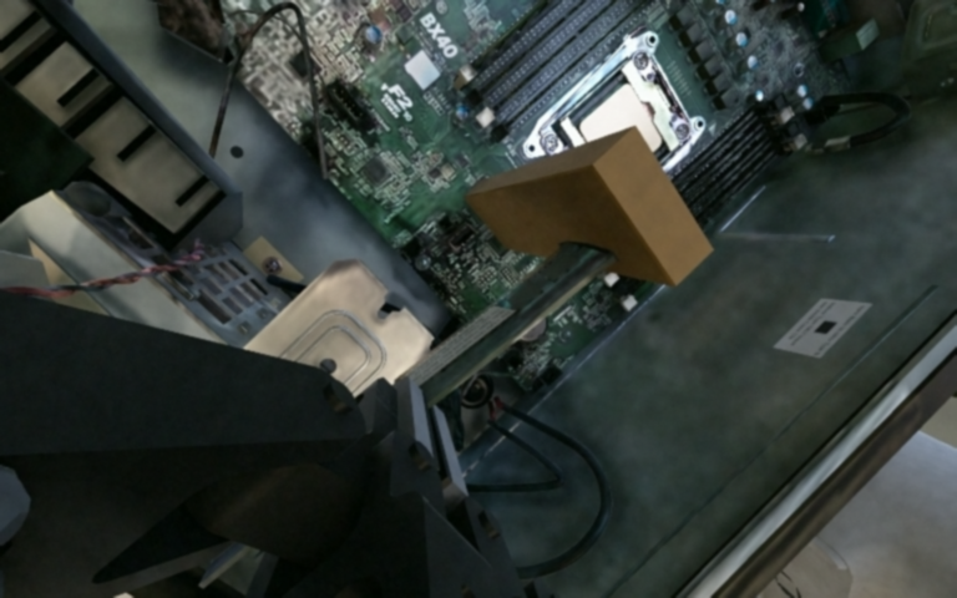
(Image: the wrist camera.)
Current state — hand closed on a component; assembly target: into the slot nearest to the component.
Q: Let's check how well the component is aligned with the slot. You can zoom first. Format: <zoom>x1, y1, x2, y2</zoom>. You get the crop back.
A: <zoom>330, 70, 800, 540</zoom>
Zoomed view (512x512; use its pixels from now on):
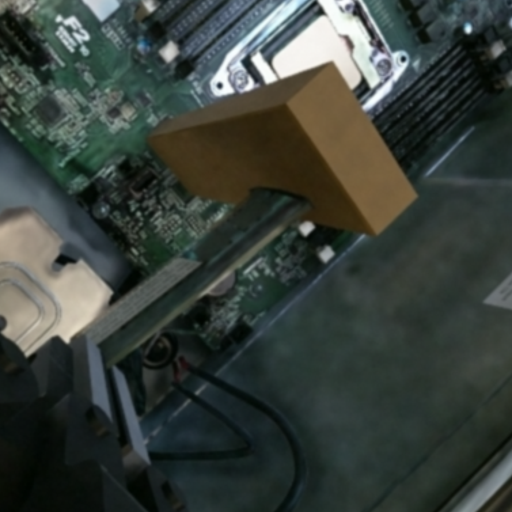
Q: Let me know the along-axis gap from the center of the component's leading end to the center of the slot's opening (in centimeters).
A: 0.7
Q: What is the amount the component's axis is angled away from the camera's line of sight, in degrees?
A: 76
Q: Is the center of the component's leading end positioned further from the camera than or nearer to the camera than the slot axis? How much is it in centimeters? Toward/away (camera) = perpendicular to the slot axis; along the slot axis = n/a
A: 2.4 cm nearer
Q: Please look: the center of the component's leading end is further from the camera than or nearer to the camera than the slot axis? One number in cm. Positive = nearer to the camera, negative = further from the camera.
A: 2.4
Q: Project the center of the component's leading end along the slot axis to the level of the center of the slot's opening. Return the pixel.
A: (300, 178)
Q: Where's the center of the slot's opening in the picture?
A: (277, 197)
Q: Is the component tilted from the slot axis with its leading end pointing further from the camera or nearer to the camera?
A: nearer
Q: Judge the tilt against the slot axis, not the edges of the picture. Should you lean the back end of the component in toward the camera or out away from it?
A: toward
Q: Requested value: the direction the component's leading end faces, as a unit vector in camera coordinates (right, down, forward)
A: [0.78, -0.62, -0.03]
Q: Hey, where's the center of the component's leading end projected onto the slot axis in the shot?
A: (262, 212)
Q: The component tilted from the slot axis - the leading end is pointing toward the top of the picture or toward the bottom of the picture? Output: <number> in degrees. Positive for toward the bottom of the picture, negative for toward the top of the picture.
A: 5
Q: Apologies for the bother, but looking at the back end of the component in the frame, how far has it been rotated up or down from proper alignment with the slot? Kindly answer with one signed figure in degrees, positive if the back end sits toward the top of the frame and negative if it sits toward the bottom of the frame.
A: +5°
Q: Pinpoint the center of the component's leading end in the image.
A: (281, 195)
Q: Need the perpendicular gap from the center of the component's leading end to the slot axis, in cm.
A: 2.4
